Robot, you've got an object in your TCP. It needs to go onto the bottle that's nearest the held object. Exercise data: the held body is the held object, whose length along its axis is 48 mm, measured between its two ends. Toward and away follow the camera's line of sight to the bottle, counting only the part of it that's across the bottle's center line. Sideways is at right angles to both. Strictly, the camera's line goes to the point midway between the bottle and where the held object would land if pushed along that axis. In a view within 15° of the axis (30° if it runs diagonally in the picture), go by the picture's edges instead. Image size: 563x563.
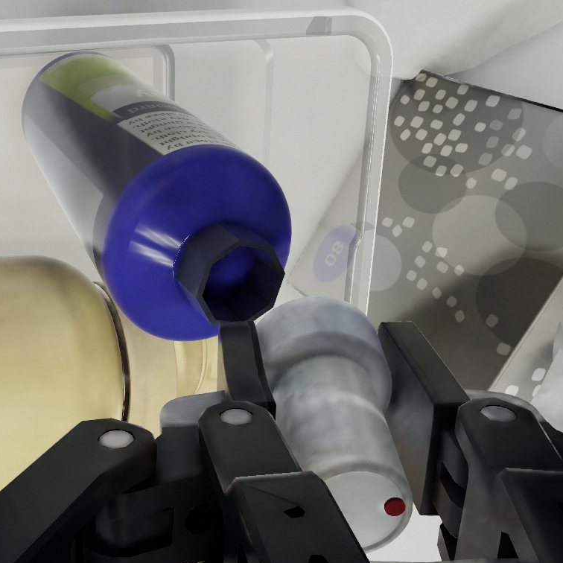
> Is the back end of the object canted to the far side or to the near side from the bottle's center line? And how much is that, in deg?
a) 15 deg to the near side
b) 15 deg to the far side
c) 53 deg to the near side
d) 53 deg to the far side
a
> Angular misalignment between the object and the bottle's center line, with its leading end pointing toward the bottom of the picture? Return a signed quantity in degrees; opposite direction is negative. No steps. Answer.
-16
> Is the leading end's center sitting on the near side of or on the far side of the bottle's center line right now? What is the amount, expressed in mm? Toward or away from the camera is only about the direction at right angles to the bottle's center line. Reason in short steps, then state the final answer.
Leading end at (311,355), bottle at (241,285)
Gap along the axis ≈ 26.4 mm
Pushed straight on, it lands at (251,302)
Its miss has a component of 18.6 px to the far side
Scale that way ≈ 3.43 px/mm
Offset = 18.6 / 3.43 = 5.4 mm
Answer: 5.4 mm to the far side
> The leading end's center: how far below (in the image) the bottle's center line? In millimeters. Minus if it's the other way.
1.7
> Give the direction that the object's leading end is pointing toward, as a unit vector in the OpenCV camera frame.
[-0.02, -0.45, 0.89]
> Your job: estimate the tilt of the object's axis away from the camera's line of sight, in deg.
32
